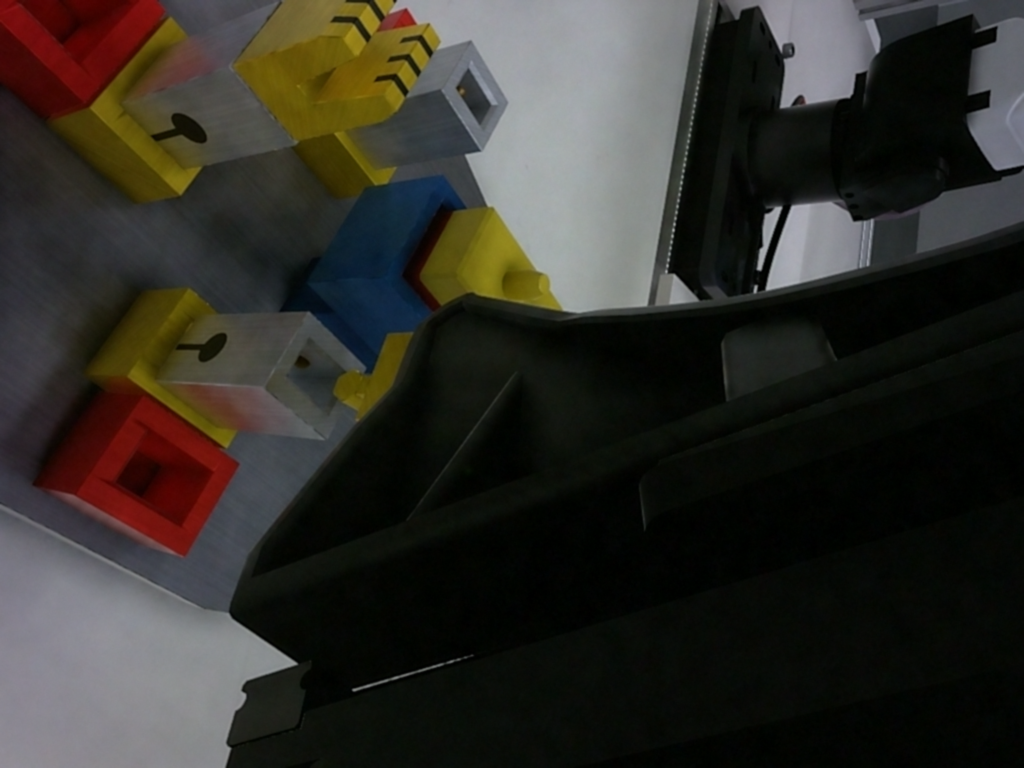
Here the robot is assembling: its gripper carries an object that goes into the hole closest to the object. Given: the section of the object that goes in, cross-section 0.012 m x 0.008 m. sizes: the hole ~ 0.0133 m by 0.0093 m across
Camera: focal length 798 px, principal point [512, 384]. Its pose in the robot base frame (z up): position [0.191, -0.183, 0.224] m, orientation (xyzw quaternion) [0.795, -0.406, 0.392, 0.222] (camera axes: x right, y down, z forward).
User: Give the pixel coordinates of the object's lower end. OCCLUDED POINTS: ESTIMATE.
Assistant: [354, 395]
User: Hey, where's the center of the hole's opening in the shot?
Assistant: [318, 376]
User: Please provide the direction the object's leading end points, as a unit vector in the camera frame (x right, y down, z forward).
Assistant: [-0.73, -0.01, 0.68]
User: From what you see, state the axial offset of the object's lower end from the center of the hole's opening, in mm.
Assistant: 3.3 mm
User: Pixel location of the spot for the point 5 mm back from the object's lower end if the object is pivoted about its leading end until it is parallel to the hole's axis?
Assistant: [369, 395]
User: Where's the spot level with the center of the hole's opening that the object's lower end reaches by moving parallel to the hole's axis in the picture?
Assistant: [345, 394]
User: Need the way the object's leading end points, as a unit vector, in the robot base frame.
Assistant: [0.05, -0.11, -0.99]
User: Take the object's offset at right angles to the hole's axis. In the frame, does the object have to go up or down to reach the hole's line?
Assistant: It has to go up in the frame.
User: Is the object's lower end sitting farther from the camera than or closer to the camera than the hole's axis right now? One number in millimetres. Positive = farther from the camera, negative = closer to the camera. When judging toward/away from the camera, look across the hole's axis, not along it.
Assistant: +8.3
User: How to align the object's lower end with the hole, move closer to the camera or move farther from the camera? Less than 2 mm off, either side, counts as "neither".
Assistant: closer
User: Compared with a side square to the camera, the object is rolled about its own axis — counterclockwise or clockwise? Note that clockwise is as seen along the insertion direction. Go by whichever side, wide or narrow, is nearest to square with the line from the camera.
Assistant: clockwise
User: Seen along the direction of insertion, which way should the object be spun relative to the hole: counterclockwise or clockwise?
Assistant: It should be spun clockwise.
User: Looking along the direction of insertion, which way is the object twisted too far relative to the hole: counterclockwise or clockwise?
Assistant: counterclockwise
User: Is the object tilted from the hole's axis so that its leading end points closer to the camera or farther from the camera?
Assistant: farther
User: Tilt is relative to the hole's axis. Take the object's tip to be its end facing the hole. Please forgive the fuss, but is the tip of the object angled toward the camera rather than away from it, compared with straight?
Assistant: No
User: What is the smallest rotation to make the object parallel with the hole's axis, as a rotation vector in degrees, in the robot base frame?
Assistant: [6, 3, 0]
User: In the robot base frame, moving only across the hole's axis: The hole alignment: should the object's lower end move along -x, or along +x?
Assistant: -x
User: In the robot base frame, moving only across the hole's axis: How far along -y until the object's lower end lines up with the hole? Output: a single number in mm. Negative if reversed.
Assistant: -9.0
